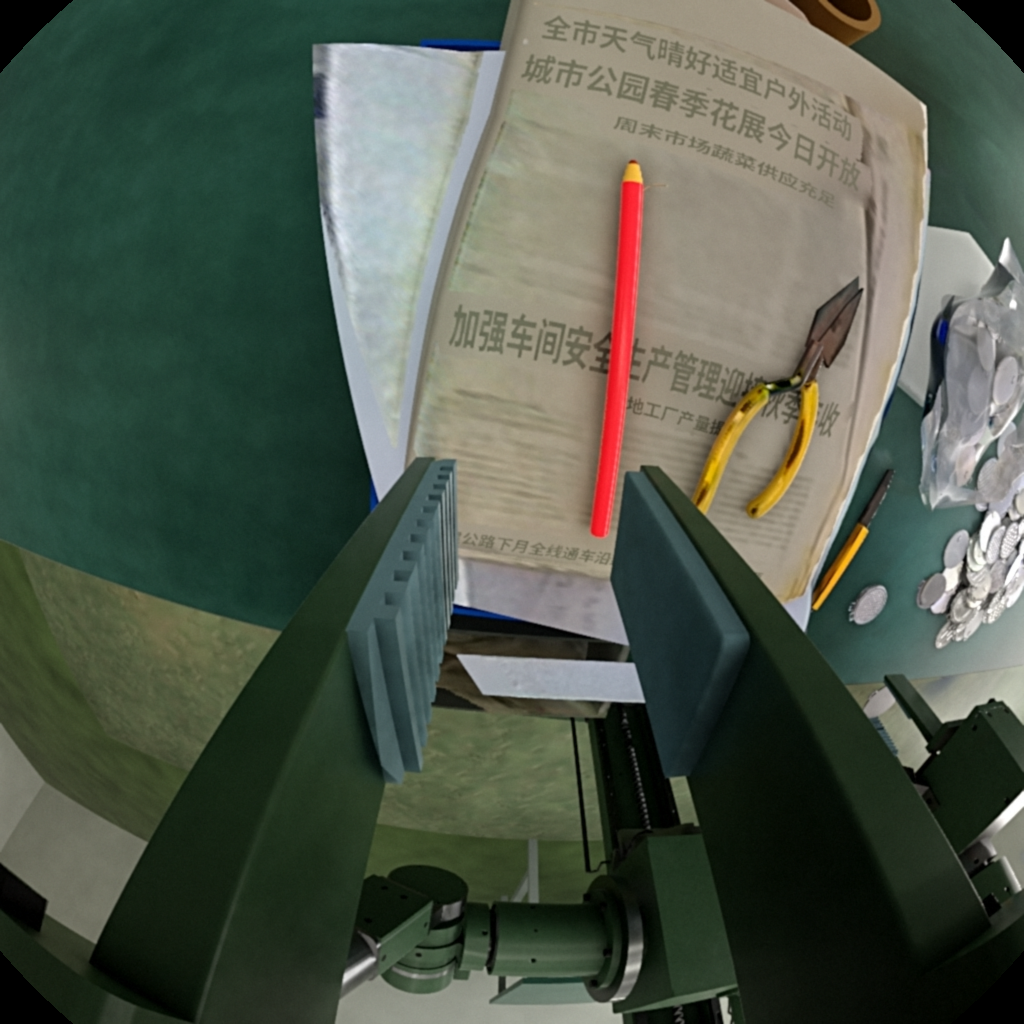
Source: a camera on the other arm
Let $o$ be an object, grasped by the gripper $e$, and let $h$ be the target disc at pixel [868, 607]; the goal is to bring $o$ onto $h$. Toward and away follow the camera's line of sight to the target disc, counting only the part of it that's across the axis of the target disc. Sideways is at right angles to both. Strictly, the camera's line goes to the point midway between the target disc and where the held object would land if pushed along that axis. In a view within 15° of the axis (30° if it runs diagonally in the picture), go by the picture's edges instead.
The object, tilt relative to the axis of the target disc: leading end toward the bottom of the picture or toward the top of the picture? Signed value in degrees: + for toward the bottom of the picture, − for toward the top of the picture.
-1
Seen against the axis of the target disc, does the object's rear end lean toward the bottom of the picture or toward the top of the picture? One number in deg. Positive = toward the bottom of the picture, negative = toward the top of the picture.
1
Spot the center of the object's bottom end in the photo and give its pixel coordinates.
[880, 699]
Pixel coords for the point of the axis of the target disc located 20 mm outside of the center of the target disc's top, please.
[880, 619]
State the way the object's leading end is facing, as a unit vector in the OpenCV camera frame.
[0.02, -0.42, 0.91]
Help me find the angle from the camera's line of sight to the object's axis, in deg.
64
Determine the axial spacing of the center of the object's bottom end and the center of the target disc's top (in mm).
78.8
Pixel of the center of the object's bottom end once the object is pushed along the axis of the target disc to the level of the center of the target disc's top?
[838, 643]
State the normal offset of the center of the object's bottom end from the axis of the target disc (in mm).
44.9
